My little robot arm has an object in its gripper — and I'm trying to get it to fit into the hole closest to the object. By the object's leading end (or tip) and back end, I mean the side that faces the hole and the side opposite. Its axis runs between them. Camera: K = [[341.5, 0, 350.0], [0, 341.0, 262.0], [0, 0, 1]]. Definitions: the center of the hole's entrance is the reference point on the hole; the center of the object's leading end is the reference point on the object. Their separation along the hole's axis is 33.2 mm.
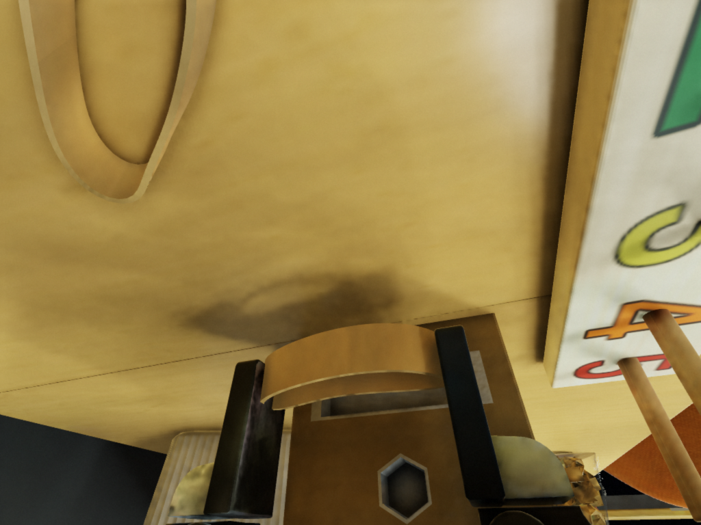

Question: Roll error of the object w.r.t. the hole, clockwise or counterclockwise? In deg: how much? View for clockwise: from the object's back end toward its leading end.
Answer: 1.2 deg counterclockwise
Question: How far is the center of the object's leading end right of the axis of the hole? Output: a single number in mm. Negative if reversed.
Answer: -5.7
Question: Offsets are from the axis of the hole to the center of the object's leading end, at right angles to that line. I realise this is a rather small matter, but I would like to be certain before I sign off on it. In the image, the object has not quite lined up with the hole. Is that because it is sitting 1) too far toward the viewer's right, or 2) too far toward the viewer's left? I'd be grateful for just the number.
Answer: 2
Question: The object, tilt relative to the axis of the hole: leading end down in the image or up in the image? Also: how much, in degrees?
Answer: 0.1 deg up
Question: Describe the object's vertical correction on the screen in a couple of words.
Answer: Move it up
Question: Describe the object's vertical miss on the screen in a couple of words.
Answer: Too far down
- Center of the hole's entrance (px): (394,386)
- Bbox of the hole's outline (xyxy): [320, 354, 480, 417]
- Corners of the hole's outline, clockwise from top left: (322,374), (468,354), (480,400), (320,417)
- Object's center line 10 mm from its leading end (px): (343,365)
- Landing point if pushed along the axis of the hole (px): (380,409)
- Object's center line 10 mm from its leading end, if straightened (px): (343,365)
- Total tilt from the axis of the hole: 0.3 deg
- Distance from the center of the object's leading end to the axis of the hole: 9.7 mm
